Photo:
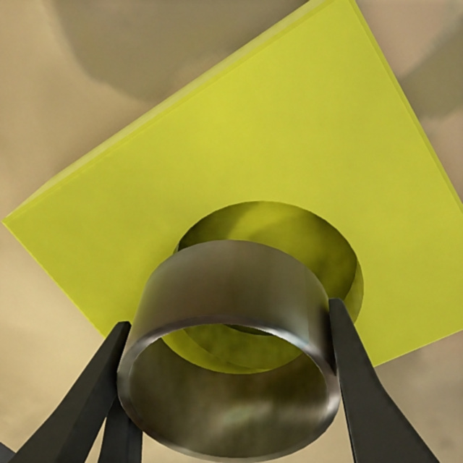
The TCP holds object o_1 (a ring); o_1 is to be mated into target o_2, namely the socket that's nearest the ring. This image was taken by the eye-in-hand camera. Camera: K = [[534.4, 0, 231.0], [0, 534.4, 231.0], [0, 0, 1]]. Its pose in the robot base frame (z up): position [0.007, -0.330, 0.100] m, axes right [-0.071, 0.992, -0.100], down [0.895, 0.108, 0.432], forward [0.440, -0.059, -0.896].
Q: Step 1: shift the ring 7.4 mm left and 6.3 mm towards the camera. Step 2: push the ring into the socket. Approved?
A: No. That move goes the wrong way. Swing the ring's back end 2° left and 8° towards the camera, pivoting on its leading end. Shift the ring 7.4 mm right and 6.3 mm towards the camera. Then slide it straight in.
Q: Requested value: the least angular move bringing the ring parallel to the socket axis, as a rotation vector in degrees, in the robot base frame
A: [2, -8, 0]
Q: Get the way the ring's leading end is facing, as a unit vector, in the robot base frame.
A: [-0.14, -0.04, -0.99]
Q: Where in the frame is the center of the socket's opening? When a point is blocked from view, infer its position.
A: (263, 291)
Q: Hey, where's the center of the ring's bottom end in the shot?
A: (234, 316)
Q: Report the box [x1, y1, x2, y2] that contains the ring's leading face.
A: [141, 238, 330, 380]
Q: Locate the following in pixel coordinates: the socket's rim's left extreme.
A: (166, 278)
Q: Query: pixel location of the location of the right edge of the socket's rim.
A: (362, 304)
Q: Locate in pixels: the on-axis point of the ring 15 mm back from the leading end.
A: (231, 354)
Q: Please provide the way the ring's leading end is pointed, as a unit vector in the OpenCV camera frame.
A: [0.07, -0.56, 0.83]
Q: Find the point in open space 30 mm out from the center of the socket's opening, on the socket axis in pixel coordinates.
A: (257, 356)
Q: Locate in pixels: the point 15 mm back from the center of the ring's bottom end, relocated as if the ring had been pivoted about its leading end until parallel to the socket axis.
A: (229, 348)
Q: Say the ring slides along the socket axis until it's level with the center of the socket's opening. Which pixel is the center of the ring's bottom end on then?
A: (236, 305)
